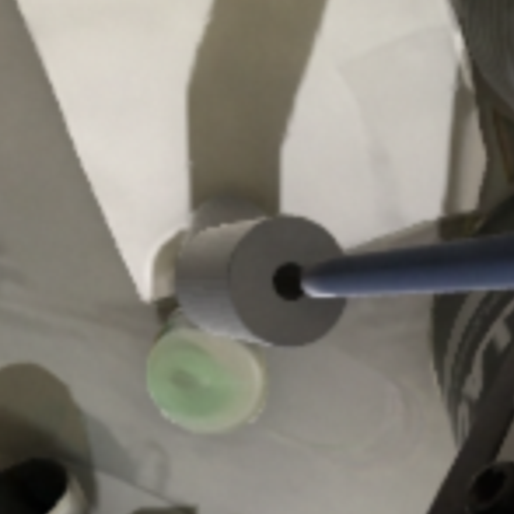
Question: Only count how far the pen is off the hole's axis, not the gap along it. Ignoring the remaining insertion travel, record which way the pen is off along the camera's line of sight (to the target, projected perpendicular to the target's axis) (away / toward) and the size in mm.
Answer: Toward, 2 mm
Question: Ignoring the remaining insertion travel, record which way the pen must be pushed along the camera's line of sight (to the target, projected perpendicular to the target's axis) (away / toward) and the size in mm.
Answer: Away, 2 mm
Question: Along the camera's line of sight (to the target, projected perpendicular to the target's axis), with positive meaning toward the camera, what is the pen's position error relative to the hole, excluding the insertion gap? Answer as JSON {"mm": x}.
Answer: {"mm": 2}
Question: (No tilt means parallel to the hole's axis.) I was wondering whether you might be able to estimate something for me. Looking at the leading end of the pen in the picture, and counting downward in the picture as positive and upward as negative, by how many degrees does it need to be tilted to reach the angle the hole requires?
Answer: -2.0°
